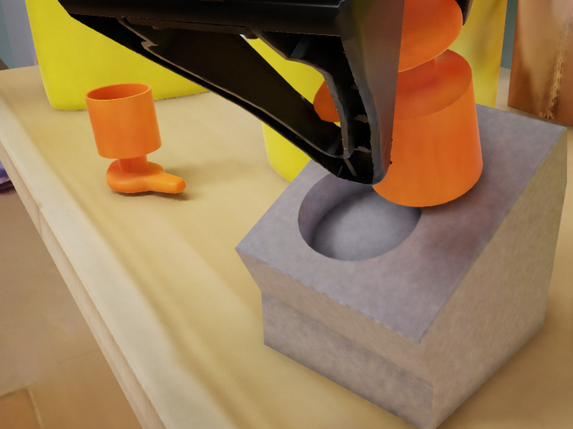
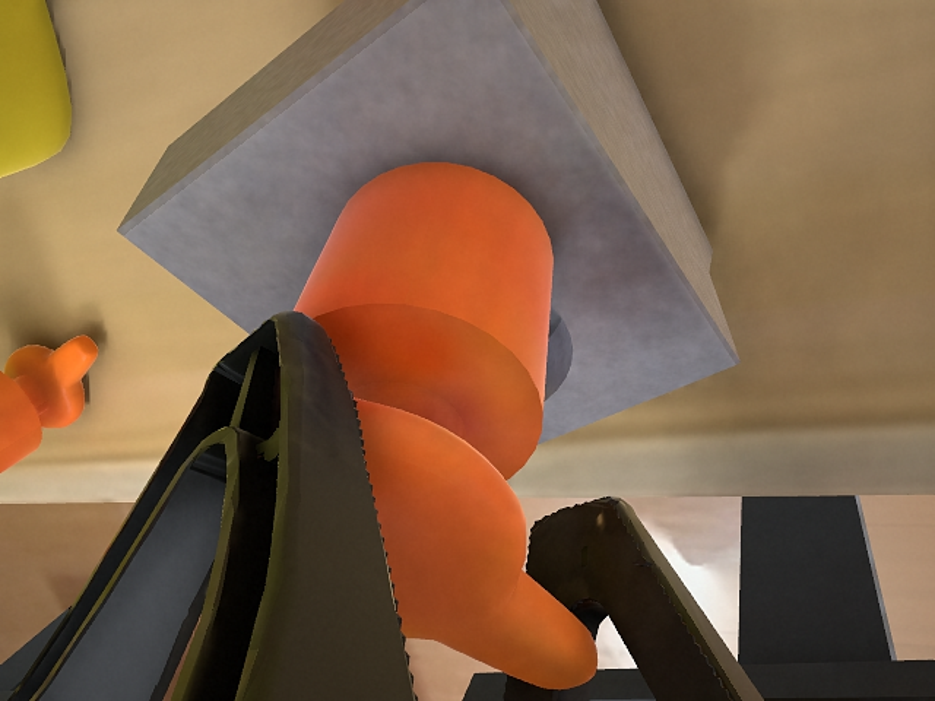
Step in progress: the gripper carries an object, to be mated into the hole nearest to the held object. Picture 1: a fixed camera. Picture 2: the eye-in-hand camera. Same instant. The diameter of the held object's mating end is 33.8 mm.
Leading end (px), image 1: [424, 166]
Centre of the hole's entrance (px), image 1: [358, 209]
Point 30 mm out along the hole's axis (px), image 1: [333, 138]
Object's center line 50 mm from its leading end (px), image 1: [405, 15]
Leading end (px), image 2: [441, 265]
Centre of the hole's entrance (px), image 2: [464, 359]
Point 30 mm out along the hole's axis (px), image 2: [460, 508]
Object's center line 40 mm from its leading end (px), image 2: [400, 474]
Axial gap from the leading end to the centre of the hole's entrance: 2.4 mm
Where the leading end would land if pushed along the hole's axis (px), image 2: [442, 255]
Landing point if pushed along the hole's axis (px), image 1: [425, 172]
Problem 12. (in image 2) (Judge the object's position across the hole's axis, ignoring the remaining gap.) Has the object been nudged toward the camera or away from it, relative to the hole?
Toward it
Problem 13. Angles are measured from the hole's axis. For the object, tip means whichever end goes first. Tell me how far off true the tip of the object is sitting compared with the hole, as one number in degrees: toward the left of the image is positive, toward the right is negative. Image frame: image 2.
-4°
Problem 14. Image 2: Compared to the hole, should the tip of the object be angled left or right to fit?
Left.
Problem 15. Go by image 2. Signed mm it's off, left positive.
4.3 mm
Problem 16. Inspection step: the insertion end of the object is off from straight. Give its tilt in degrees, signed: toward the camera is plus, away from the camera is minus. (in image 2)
-5°
